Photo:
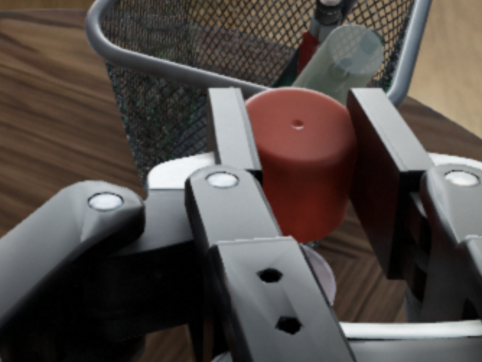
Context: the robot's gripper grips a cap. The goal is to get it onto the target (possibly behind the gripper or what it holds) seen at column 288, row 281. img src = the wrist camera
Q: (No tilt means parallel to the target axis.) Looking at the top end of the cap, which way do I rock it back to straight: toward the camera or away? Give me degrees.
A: Toward the camera, 9°

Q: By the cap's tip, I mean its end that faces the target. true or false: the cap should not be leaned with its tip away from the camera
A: false

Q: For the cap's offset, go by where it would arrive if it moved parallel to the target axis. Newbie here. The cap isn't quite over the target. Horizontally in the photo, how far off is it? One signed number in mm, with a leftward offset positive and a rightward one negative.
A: +4.3 mm
